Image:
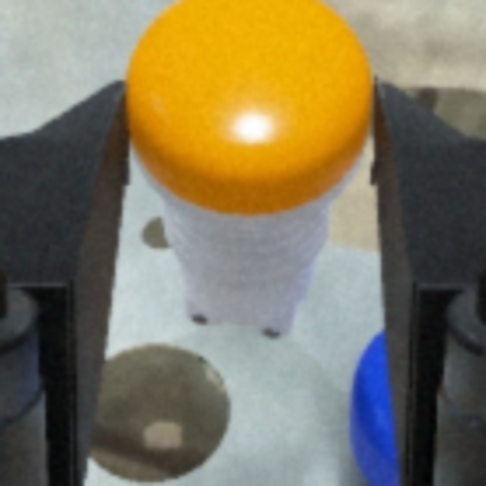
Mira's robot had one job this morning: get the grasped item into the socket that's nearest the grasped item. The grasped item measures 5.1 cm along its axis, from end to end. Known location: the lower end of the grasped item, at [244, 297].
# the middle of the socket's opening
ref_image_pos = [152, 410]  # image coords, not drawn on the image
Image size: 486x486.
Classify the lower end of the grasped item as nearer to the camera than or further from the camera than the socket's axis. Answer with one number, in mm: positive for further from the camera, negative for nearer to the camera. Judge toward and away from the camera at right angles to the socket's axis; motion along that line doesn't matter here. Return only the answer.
1.2
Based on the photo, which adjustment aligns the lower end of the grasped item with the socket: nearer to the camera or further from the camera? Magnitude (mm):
1.2 mm nearer
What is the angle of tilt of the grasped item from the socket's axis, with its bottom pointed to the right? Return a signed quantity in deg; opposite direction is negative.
0
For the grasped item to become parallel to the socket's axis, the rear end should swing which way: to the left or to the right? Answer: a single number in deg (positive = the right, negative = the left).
0
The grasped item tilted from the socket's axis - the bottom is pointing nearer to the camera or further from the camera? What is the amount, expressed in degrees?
6° further
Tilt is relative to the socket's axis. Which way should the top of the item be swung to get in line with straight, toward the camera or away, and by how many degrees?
Away from the camera, 6°
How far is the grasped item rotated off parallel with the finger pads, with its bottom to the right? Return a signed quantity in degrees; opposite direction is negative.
0
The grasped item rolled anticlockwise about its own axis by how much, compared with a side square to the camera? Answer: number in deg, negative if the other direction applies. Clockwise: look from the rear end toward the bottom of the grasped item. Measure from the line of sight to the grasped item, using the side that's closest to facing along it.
-11
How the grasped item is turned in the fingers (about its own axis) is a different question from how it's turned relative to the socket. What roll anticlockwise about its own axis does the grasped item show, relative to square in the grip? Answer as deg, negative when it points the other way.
-11
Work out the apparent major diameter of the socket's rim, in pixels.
156
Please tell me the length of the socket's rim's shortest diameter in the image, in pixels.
138
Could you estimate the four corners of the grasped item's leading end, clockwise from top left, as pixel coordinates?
[202, 250], [304, 269], [288, 347], [183, 327]
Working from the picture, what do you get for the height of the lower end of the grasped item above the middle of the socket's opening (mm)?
23.0
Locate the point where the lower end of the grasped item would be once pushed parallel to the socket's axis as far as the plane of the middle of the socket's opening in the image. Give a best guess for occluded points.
[244, 398]
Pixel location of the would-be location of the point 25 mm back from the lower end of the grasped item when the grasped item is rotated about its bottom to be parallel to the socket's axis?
[244, 171]
